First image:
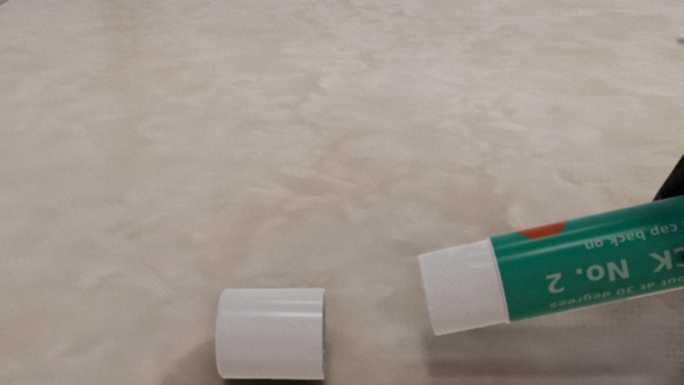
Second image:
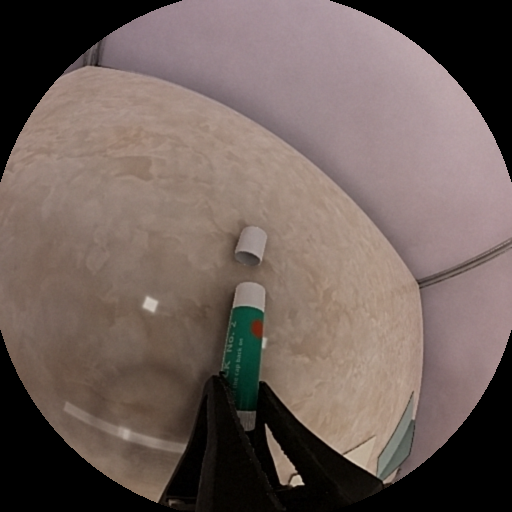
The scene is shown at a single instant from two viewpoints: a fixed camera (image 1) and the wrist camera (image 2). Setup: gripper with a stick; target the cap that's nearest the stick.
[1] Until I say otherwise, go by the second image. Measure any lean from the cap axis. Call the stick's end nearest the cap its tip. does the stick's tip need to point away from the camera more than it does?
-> no
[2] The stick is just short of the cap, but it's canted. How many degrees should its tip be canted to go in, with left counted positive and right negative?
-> -6°
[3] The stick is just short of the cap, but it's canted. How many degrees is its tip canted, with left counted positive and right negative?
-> +6°
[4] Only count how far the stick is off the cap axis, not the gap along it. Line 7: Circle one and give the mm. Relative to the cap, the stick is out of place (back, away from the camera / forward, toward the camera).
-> Forward, toward the camera, 4 mm
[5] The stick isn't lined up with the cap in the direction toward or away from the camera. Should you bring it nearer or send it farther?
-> Farther
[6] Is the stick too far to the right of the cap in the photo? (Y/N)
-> Y
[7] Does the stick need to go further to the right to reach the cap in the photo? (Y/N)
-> N
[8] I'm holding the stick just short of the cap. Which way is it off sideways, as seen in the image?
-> Right.
